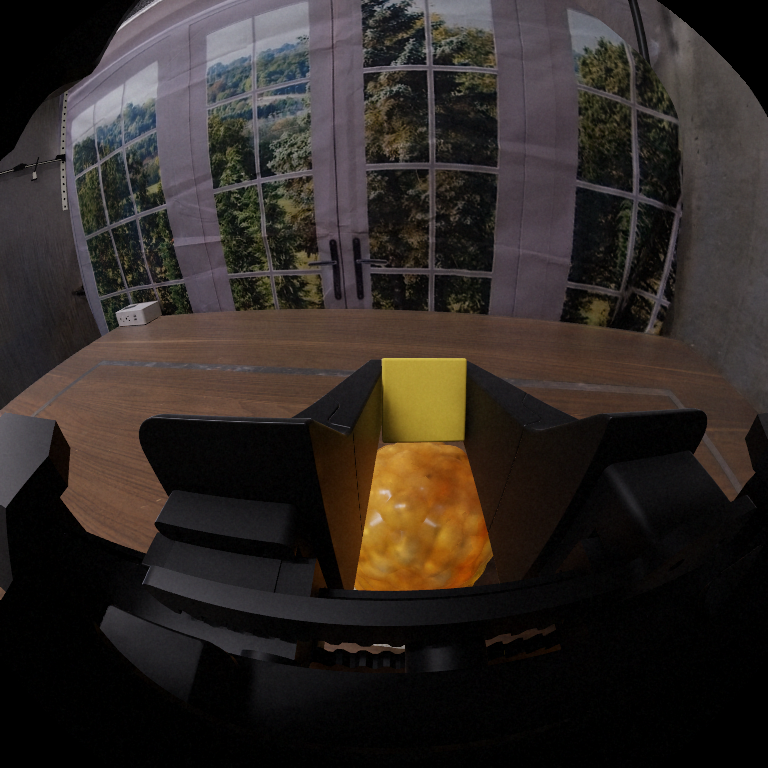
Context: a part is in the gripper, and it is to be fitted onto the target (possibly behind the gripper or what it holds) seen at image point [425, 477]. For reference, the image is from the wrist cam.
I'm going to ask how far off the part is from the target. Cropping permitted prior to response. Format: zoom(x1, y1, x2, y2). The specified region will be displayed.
zoom(330, 290, 580, 540)
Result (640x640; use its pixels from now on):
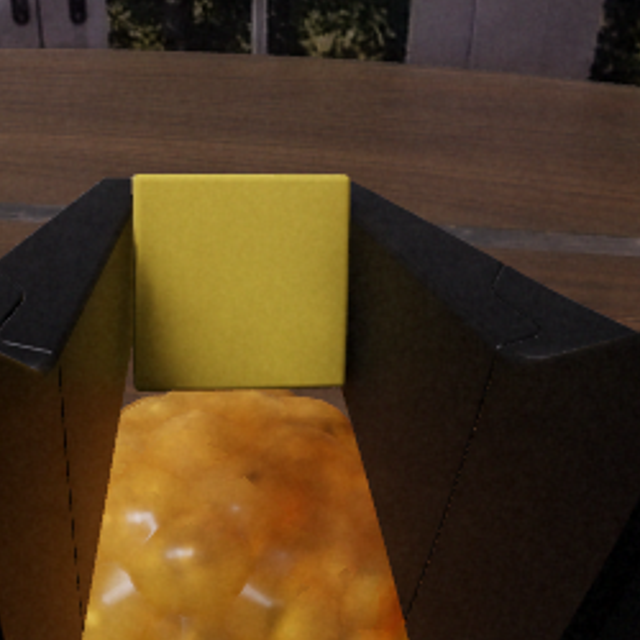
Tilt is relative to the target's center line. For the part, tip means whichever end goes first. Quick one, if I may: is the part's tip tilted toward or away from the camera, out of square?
Toward
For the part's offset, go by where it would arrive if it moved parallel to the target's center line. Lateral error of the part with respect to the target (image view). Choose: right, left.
Left
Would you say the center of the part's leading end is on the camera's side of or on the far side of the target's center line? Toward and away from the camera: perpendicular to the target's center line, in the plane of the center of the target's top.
Camera's side
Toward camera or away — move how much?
9 mm away from the camera.
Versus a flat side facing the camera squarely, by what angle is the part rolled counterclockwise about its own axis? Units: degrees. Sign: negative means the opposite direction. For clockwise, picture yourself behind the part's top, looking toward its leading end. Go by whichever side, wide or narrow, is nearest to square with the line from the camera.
7
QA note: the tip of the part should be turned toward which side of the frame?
Left
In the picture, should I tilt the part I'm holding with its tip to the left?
Yes
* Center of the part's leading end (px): [228, 367]
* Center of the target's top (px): [243, 480]
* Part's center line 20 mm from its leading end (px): [230, 211]
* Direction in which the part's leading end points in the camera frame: [0.00, 1.00, 0.07]
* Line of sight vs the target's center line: 42°
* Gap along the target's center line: 31 mm
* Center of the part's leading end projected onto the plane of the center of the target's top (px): [220, 522]
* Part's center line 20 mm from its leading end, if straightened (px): [234, 234]
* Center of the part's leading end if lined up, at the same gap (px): [254, 326]
